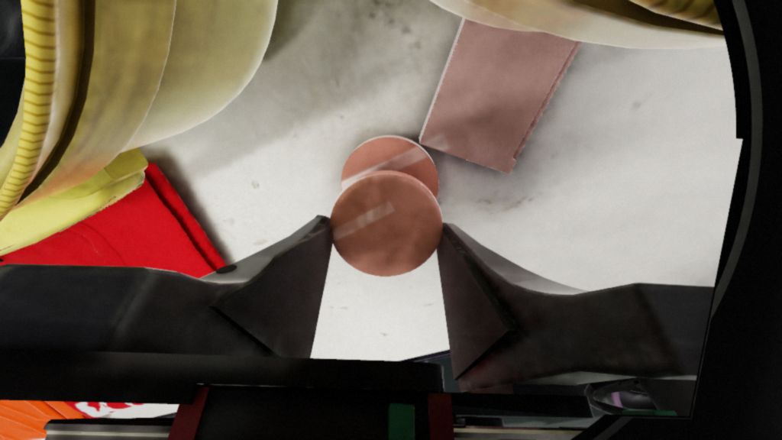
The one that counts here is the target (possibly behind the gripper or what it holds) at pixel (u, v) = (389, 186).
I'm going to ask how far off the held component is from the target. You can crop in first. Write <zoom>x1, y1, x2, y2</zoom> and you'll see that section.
<zoom>290, 60, 520, 290</zoom>
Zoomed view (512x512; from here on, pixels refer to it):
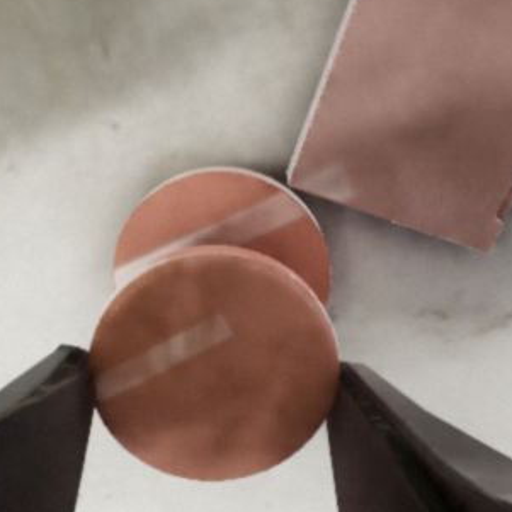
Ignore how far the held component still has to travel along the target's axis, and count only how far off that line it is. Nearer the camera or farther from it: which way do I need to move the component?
Nearer the camera.
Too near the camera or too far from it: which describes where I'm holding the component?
Too far from it.
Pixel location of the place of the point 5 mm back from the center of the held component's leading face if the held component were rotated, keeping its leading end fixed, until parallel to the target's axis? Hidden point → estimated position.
(212, 374)
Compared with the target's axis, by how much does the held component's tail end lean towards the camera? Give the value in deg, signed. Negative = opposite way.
6.7
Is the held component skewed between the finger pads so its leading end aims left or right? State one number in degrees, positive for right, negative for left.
-1.1
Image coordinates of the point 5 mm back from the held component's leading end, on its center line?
(214, 372)
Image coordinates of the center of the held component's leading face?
(214, 363)
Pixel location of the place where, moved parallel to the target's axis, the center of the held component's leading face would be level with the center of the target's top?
(220, 316)
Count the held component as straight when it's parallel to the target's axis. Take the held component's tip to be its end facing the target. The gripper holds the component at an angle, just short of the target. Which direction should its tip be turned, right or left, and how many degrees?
Right, 4.6 degrees
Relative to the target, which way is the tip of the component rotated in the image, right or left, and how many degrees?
Left, 4.6 degrees
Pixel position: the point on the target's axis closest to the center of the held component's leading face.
(214, 325)
